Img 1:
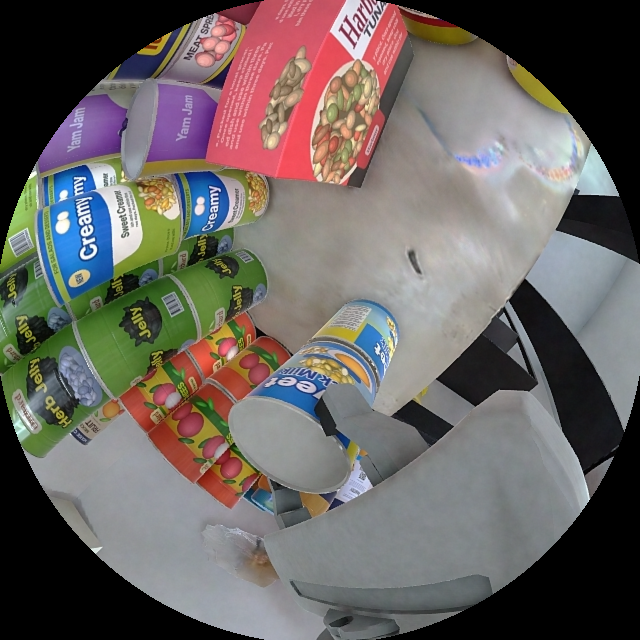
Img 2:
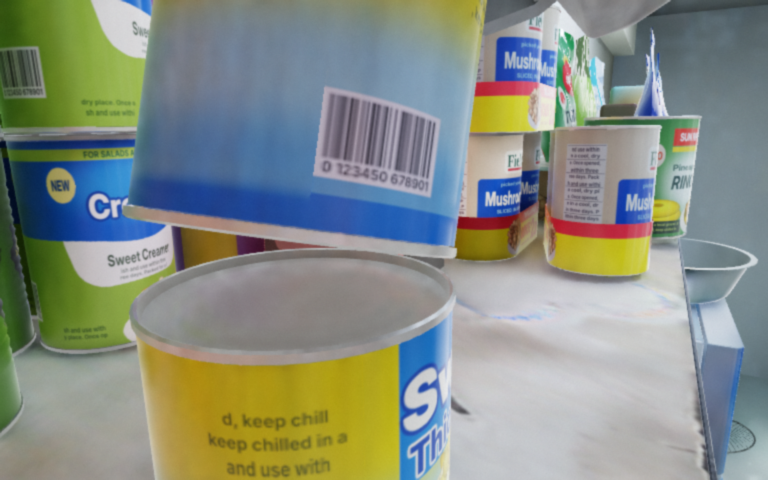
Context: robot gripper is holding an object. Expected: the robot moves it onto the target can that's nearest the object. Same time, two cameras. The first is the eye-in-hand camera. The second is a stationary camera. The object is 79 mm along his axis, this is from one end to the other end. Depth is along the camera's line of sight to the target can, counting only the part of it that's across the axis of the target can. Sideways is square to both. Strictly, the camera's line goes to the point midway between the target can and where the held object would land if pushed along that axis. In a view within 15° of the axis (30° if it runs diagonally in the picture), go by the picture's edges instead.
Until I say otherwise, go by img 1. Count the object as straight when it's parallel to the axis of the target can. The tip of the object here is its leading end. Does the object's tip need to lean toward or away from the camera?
It needs to lean toward the camera.
